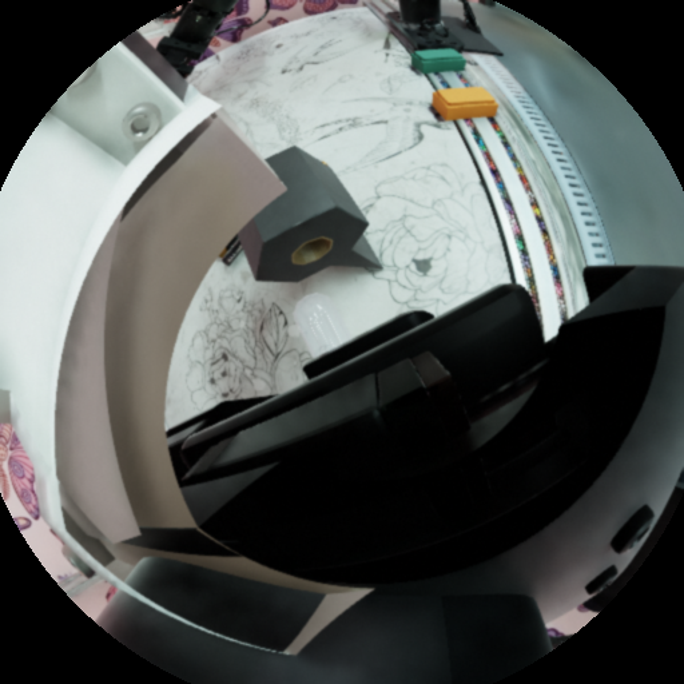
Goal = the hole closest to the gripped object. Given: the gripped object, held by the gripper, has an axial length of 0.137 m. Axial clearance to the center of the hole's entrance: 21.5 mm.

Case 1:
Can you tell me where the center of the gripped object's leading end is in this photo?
(306, 296)
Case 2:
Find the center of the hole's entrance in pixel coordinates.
(312, 251)
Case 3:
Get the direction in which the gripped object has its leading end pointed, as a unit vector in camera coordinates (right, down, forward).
[-0.45, -0.89, -0.01]
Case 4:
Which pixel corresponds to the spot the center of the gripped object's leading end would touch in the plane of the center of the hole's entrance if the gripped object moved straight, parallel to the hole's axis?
(287, 256)
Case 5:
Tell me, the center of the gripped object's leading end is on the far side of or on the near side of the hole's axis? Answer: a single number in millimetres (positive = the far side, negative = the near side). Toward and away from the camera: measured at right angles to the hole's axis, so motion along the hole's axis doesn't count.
-6.4
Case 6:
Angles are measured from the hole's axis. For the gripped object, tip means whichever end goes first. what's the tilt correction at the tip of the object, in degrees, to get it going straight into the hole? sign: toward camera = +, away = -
-7°
